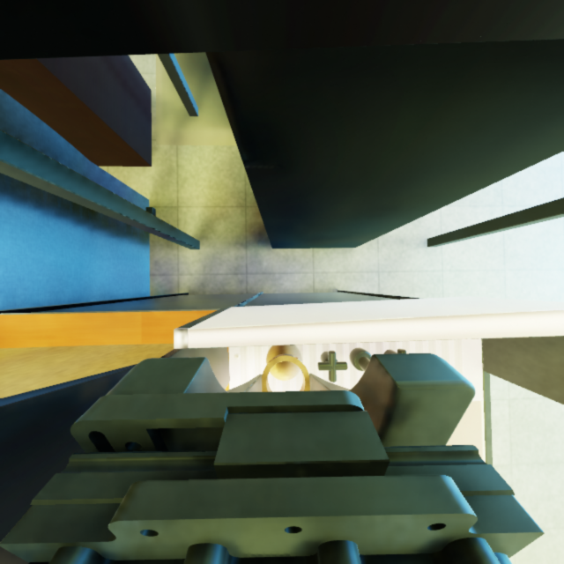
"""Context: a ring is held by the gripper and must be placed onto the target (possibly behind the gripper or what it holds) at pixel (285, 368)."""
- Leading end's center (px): (285, 378)
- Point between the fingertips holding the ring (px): (284, 378)
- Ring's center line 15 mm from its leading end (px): (285, 382)
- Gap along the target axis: 15.7 mm
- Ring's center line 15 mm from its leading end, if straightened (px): (286, 388)
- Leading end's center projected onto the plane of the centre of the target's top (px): (284, 369)
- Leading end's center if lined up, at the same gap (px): (285, 377)

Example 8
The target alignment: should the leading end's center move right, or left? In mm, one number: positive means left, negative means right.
-0.3

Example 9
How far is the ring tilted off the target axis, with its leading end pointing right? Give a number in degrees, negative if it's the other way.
0

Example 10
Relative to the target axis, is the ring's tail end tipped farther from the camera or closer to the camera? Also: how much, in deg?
Closer, 18°

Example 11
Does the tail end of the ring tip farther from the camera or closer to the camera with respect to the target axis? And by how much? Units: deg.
Closer, 18°

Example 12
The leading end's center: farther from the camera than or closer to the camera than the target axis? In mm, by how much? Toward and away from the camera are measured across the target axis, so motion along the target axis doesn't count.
Farther, 0.3 mm

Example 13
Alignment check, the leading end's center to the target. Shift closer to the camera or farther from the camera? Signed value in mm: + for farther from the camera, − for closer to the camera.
-0.3
